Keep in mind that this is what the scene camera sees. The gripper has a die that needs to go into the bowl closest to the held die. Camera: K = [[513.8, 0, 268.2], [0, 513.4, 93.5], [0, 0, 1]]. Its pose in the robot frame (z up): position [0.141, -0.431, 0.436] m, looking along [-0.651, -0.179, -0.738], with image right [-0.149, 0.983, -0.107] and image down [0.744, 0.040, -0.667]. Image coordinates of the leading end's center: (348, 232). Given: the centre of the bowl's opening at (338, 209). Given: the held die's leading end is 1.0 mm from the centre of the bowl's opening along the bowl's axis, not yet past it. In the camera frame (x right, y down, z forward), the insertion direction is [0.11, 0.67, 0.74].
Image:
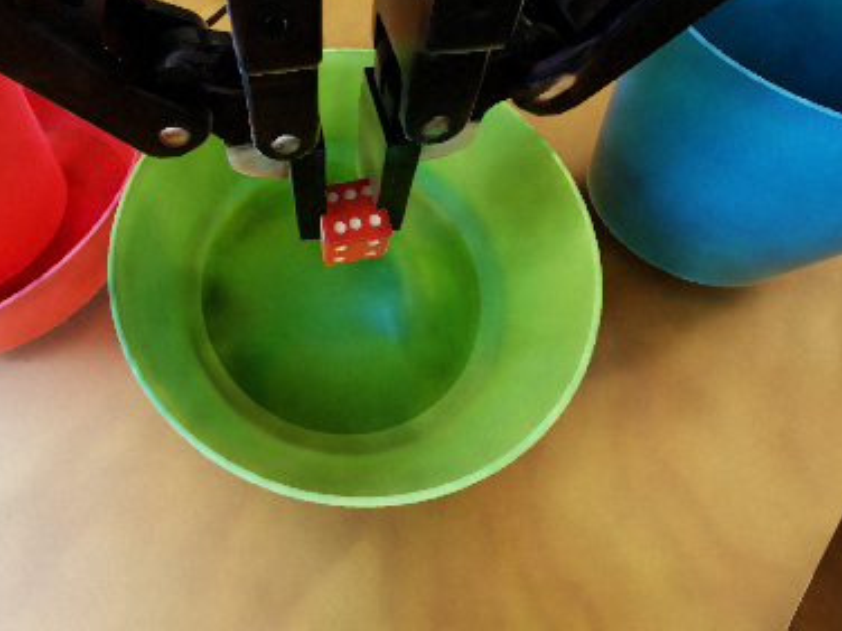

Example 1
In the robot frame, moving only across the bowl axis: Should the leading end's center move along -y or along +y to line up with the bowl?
-y

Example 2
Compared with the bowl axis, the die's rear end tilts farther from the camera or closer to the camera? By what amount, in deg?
7° closer

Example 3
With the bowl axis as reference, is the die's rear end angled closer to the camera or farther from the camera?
Closer

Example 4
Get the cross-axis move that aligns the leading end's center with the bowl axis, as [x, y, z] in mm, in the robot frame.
[-6.5, -3.0, 0.0]

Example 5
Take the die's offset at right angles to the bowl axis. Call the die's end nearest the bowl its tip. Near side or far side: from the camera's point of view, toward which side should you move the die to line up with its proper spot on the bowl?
Far side

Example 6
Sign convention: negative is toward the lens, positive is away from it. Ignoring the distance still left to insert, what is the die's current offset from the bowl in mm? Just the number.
-6.7

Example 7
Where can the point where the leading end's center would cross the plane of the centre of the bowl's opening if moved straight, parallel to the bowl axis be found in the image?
(348, 234)

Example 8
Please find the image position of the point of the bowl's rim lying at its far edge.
(339, 51)

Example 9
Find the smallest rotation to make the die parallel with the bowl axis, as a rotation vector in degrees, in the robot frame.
[2, -7, 0]
